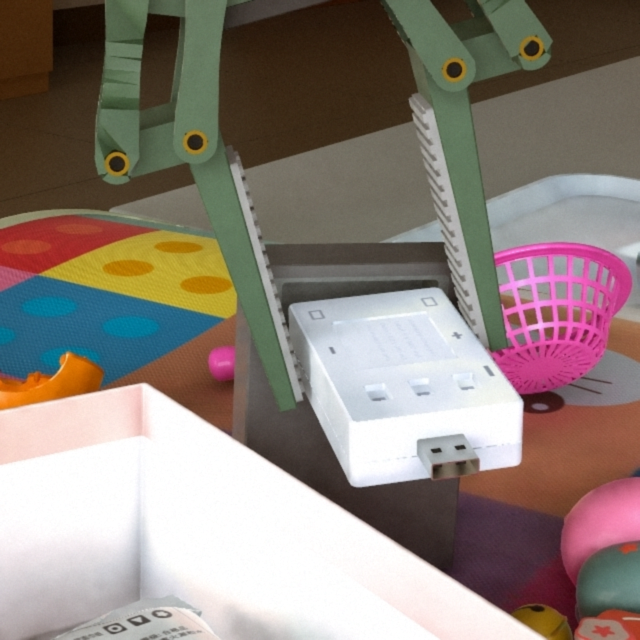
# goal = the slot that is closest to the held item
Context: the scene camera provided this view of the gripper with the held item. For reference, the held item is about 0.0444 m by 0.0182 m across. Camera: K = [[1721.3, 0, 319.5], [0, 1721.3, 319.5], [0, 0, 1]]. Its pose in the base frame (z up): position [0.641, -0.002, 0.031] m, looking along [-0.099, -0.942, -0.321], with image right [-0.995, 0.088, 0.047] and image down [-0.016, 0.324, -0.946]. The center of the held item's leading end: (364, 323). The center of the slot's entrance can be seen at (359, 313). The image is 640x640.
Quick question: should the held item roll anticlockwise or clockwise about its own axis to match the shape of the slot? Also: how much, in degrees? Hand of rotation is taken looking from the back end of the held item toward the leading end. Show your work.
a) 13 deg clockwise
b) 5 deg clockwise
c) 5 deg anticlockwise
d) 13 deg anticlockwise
Across its leading end, its midline runs from (288, 332) to (439, 314)
Matched to the slot, that would run from (288, 325) to (438, 320)
So it's rolled about 5° anticlockwise
Answer: b
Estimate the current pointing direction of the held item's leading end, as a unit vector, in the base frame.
[0.15, -0.98, 0.09]
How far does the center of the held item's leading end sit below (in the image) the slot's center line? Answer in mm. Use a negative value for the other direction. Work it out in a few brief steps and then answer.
Leading end at (364, 323), slot at (359, 313)
Gap along the axis ≈ 3.9 mm
Pushed straight in, it lands at (361, 318)
Its miss has a component of 5.5 px toward the bottom of the picture
Scale that way ≈ 3.32 px/mm
Offset = 5.5 / 3.32 = 1.7 mm
Answer: 1.7
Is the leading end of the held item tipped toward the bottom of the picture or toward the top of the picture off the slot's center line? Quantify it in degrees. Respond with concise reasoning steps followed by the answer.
Leading end at (364, 323)
50 mm back along its center line: (413, 403)
If it were straight, that would be at (410, 386)
The difference has a component of 17.1 px toward the bottom of the picture
At about 3.63 px/mm, that's 17.1 / 3.63 = 4.7 mm
Its back end leans asin(4.7 / 50) = 5° that way, so its leading end points toward the top of the picture
Answer: Up, 5 deg
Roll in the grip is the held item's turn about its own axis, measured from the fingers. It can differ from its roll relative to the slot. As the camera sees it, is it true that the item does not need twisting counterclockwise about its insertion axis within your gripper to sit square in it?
No
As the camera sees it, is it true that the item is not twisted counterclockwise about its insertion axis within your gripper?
Yes
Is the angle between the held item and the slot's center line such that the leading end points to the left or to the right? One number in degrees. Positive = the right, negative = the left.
-1
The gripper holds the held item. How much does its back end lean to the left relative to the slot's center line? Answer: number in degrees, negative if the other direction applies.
-1
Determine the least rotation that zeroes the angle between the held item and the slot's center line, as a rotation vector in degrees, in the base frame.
[5, 1, -1]
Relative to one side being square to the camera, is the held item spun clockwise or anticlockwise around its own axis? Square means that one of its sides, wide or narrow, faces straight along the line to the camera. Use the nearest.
Clockwise
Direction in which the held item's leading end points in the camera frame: [-0.23, -0.41, 0.88]
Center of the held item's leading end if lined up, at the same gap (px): (362, 317)
